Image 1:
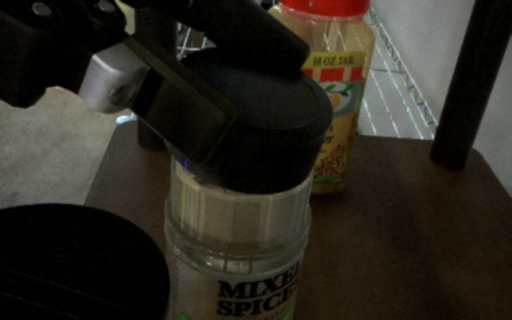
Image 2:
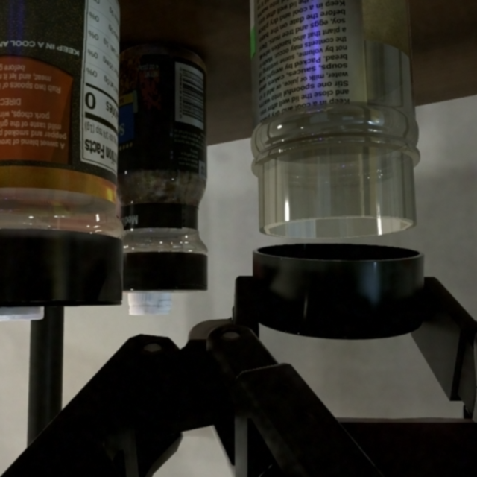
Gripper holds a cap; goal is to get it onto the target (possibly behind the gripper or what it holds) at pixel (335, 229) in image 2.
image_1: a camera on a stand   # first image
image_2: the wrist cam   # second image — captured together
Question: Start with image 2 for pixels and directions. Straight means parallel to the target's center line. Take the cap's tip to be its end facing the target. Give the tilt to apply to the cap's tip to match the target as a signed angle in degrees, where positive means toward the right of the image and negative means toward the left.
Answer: -3°
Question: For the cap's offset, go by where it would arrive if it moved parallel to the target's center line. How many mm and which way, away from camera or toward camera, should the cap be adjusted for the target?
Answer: 2 mm away from the camera.
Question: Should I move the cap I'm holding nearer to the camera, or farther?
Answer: I should move it farther.
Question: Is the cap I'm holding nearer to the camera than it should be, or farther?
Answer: It's nearer than it should be.
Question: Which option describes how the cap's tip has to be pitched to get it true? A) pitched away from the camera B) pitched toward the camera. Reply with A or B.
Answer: A
